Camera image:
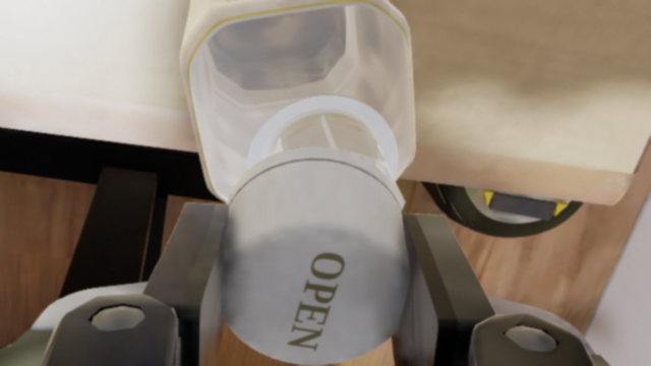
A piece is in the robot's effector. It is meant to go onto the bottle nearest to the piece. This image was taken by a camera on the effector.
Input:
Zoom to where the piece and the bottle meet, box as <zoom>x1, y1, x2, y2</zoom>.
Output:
<zoom>130, 46, 450, 366</zoom>
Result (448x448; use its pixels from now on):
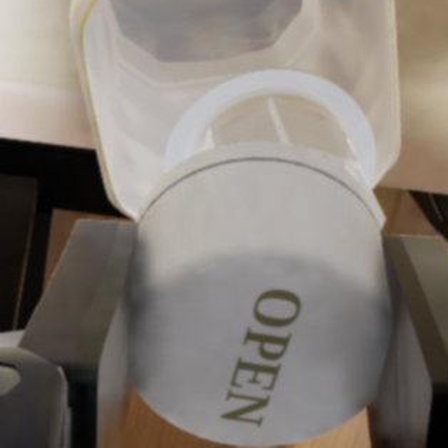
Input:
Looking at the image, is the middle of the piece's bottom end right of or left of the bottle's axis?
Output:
left
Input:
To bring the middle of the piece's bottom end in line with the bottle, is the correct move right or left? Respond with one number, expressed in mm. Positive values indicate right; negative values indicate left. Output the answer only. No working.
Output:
4.9
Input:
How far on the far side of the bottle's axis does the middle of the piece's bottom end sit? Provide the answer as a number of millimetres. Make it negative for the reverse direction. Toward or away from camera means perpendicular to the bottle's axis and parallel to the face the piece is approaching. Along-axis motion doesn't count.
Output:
-3.8
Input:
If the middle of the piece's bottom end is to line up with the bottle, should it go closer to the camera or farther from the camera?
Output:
farther
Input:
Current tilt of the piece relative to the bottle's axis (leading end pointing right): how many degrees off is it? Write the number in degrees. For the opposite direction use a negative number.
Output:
8
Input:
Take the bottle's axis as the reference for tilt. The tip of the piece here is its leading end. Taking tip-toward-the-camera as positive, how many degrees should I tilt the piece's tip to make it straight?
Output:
-4 degrees
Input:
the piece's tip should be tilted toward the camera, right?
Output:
no
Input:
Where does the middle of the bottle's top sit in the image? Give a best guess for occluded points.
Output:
(291, 229)
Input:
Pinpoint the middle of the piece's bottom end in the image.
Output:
(257, 245)
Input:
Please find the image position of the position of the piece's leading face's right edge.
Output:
(379, 220)
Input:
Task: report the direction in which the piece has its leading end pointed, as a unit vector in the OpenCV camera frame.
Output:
[-0.02, -0.55, 0.84]
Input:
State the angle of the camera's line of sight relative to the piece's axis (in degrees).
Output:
36°
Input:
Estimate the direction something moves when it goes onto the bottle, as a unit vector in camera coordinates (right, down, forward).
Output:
[-0.14, -0.45, 0.88]
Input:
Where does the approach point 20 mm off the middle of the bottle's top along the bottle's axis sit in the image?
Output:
(319, 312)
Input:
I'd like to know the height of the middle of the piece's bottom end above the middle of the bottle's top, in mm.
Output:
7.7 mm
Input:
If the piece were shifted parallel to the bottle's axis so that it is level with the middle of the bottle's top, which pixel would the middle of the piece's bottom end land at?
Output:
(250, 216)
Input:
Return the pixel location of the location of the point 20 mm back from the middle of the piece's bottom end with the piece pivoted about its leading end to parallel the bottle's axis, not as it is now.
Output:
(281, 337)
